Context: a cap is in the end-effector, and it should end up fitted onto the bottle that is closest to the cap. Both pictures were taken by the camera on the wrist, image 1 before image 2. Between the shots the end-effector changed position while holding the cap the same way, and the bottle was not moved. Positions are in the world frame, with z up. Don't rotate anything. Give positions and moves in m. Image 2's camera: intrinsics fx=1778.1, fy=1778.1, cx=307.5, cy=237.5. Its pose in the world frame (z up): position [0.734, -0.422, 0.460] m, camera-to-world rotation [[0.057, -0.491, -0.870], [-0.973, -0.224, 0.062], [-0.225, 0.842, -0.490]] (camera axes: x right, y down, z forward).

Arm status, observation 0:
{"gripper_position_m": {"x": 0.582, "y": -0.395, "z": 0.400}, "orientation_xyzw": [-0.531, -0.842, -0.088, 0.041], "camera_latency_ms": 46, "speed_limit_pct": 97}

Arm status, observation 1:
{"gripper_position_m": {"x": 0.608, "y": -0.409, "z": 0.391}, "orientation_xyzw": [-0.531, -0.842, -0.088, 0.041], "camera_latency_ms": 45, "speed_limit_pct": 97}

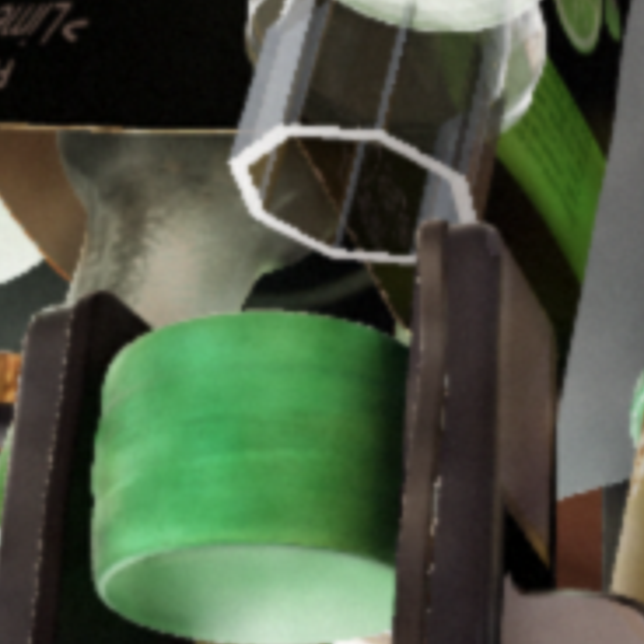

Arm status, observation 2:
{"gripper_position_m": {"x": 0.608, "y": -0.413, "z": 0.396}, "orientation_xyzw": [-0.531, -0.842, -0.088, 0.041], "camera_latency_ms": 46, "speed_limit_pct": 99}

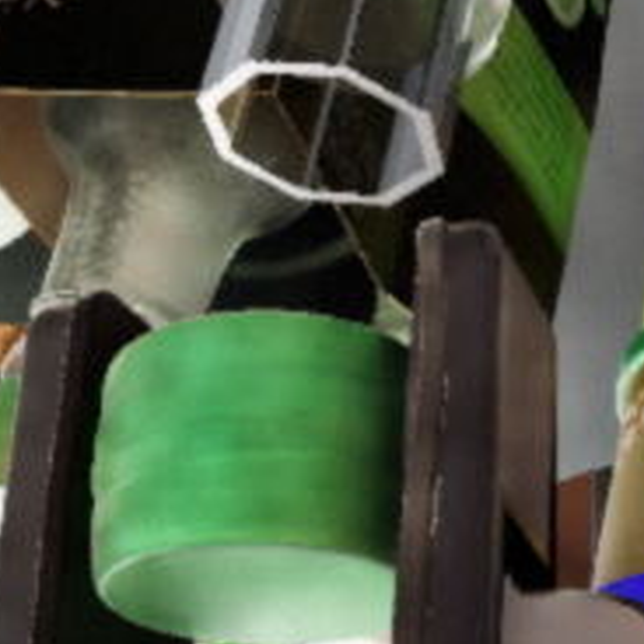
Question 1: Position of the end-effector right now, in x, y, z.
{"x": 0.608, "y": -0.413, "z": 0.396}
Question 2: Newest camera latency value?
46 ms
